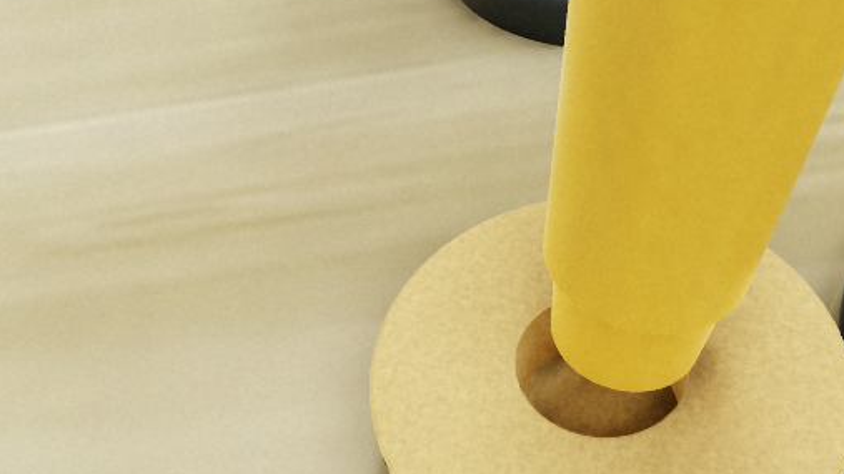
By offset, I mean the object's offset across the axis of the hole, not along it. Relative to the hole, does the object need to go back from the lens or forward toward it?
Forward toward the lens, 2.8 mm.
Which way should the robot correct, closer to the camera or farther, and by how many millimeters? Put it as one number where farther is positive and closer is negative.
-2.8 mm
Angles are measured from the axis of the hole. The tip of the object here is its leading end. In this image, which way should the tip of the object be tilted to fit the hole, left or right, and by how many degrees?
Right, 7 degrees
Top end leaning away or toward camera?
away
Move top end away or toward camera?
toward
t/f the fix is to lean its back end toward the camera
true
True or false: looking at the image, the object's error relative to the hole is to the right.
True
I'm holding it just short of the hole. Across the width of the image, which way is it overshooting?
To the right.
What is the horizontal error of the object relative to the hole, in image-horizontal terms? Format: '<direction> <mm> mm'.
right 3.6 mm
